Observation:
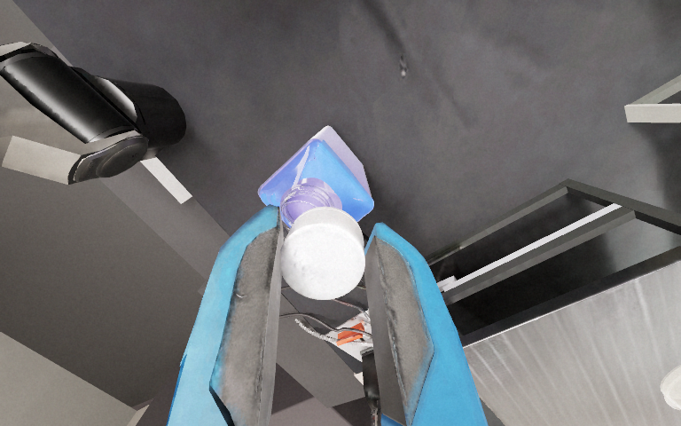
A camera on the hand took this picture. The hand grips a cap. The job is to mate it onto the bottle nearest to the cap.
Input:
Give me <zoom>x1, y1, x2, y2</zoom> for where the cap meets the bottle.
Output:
<zoom>240, 110, 430, 300</zoom>
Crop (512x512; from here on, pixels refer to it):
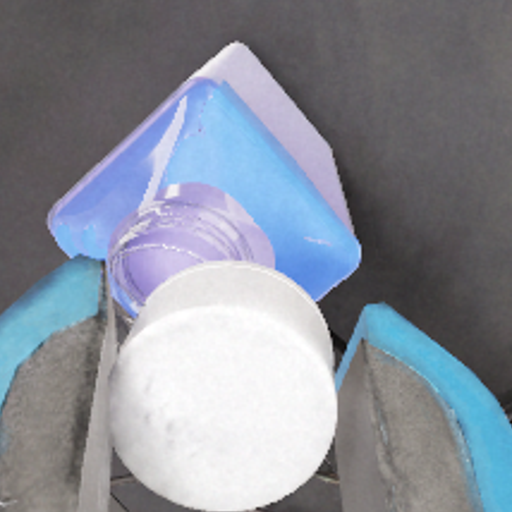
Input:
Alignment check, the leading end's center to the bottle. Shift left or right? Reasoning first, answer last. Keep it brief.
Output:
Leading end at [230, 356], bottle at [165, 310]
Gap along the axis ≈ 19.3 mm
Pushed straight on, it lands at [238, 311]
Its miss has a component of 70.7 px right
Scale that way ≈ 4.36 px/mm
Offset = 70.7 / 4.36 = 16.2 mm
Answer: left
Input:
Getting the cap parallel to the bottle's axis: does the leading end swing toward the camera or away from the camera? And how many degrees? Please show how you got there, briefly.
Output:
If it were straight, the cap would be seen about 33° from end-on
It's seen about 26° from end-on
Its tail end leans 33 - 26 = 7° toward the camera, so its leading end points away from the camera
Answer: toward, 7°
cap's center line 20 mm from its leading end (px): [221, 407]
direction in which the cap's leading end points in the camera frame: [0.02, -0.31, 0.95]
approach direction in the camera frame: [0.03, -0.42, 0.91]
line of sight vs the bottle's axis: 30°
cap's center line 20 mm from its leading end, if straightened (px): [220, 419]
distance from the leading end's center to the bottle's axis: 16.9 mm
